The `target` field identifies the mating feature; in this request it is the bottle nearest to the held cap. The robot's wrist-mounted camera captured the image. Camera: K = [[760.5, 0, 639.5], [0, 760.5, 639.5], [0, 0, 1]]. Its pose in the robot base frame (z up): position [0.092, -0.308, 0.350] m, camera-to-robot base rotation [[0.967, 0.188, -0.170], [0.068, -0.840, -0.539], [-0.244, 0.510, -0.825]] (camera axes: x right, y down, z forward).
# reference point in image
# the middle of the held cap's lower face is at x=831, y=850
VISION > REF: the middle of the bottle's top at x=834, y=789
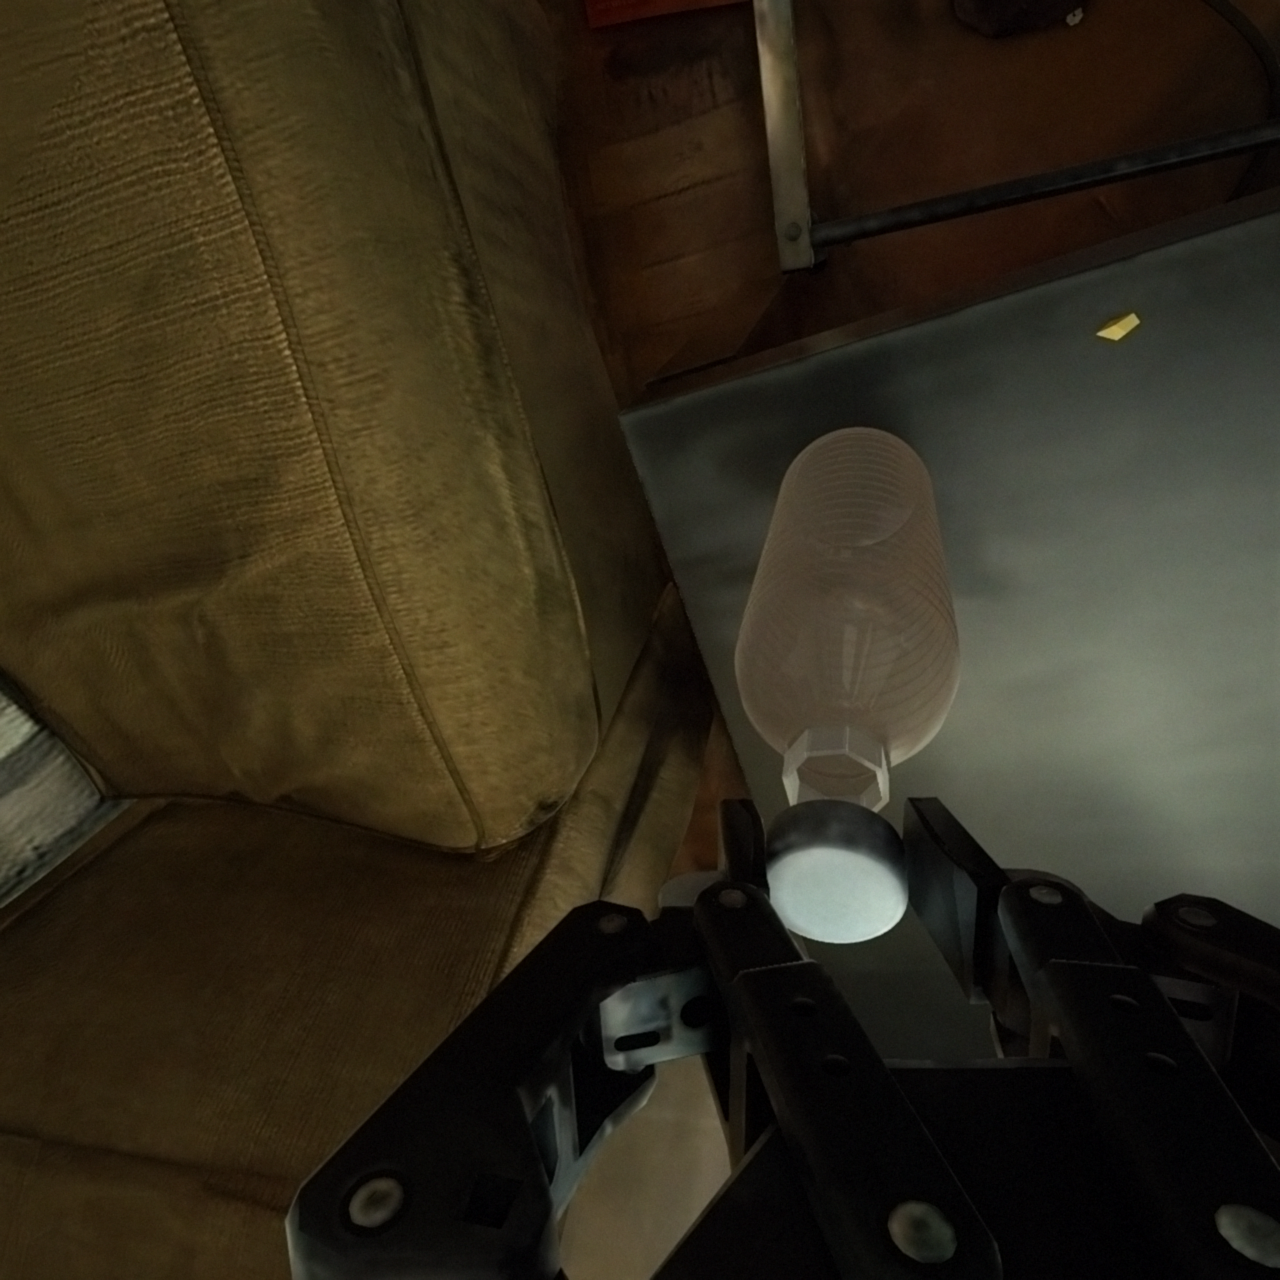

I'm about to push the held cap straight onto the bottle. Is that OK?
Not yet. Move the held cap 1.9 mm closer to the camera. Then slide it straight on.
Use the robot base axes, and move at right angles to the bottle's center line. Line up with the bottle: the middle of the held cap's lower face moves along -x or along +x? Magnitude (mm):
0.3 mm -x
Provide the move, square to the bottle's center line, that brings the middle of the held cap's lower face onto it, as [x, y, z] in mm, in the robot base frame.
[-0.3, 1.9, 0.0]
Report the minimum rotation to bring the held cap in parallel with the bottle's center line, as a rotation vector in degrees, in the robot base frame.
[0, -1, 0]
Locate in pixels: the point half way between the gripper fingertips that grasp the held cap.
x=828, y=839
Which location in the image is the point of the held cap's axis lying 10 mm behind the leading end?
x=830, y=886
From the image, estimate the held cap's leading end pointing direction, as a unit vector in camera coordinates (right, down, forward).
[0.23, -0.51, 0.83]
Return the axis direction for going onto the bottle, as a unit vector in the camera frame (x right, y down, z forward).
[0.24, -0.51, 0.82]
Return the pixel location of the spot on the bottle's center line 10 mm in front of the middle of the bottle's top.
x=833, y=819
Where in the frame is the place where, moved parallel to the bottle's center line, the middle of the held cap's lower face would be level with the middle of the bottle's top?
x=834, y=795
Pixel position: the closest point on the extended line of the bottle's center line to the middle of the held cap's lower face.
x=832, y=843
